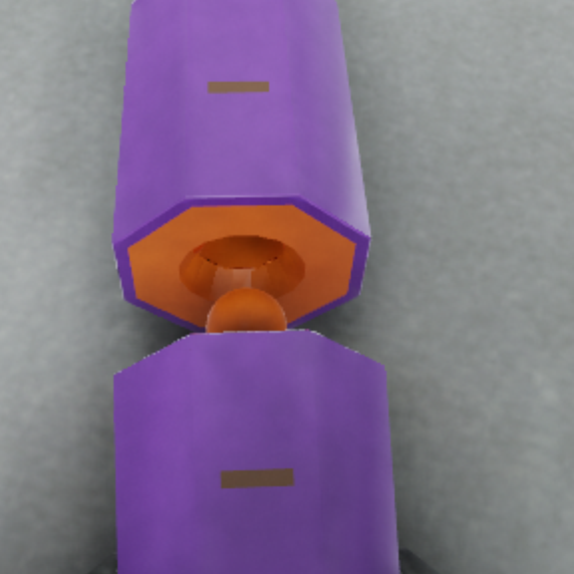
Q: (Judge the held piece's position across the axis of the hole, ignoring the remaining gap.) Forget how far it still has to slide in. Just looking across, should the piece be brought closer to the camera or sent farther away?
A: closer

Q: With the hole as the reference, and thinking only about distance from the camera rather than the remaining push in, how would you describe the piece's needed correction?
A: Closer to the camera
